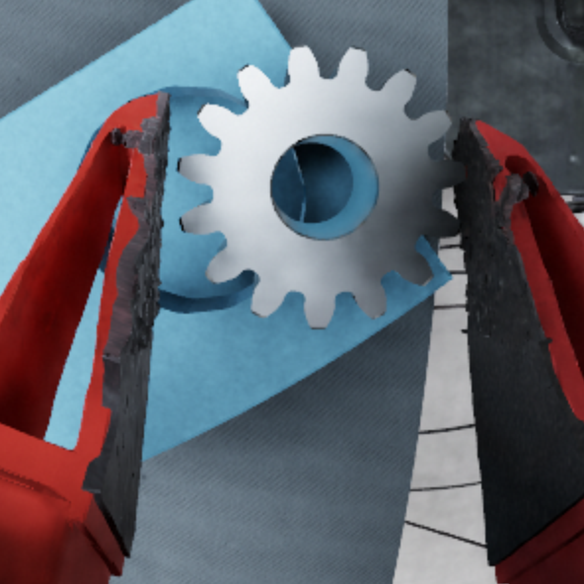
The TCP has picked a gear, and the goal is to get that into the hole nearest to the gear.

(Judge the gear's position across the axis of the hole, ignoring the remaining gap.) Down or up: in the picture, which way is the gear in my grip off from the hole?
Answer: up

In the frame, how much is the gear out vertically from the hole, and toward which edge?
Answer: 3.5 mm, toward the top edge

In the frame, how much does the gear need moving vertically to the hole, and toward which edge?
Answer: 3.5 mm, toward the bottom edge

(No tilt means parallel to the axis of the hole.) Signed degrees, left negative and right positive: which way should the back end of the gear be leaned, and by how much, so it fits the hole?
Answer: -2°

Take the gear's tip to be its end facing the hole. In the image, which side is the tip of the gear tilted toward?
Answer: Left

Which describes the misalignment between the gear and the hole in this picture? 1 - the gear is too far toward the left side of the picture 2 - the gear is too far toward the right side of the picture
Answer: 2
